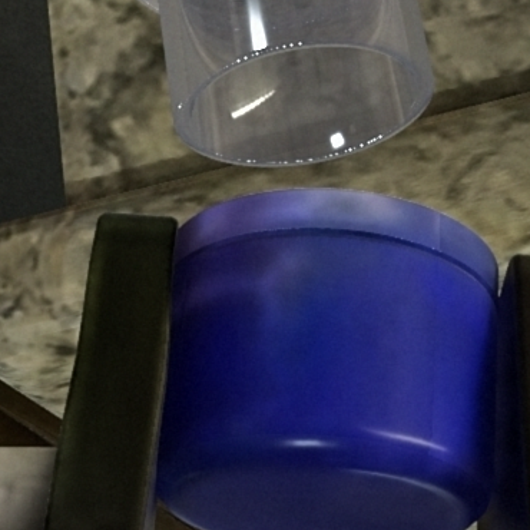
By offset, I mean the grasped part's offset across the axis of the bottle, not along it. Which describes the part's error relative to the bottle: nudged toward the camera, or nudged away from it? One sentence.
It's nudged away from the camera.
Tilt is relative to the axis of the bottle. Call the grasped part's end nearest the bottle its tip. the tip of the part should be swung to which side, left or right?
left
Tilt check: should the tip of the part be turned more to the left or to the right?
left
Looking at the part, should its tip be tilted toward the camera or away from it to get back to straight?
toward
